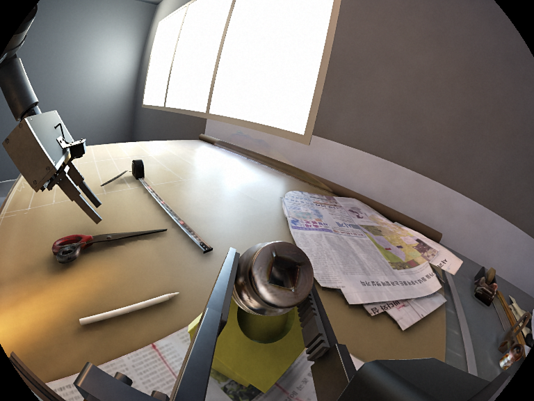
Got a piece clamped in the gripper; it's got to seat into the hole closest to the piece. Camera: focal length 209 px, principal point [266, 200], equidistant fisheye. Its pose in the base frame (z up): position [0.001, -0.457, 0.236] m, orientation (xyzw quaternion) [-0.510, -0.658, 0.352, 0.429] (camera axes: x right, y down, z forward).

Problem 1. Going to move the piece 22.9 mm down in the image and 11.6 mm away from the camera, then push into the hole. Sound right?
Not yet. Tilt the piece's rear end 2° down in the image, pivoting on its leading end. Then make that move, and push it straight in.

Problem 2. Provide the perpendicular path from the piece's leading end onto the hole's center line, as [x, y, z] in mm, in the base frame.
[13.5, 15.8, -15.0]

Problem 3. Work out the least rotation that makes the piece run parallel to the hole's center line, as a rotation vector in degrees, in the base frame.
[-1, 2, 0]

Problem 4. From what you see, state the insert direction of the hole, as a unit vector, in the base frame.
[-0.58, -0.25, -0.78]

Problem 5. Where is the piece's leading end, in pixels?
[260, 282]

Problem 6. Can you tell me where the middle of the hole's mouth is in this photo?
[267, 314]

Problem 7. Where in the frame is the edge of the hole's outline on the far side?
[294, 313]

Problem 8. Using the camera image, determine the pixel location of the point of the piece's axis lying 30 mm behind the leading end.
[278, 276]

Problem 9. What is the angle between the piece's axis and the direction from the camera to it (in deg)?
19°

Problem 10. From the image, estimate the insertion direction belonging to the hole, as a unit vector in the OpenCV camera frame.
[-0.34, 0.43, 0.84]

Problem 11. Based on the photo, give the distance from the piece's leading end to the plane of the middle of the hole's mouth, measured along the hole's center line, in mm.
18.8 mm

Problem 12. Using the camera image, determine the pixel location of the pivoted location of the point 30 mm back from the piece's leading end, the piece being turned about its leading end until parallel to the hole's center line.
[278, 278]

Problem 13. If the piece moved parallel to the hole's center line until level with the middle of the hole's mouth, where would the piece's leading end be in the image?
[252, 284]

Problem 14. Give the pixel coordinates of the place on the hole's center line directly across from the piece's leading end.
[277, 316]
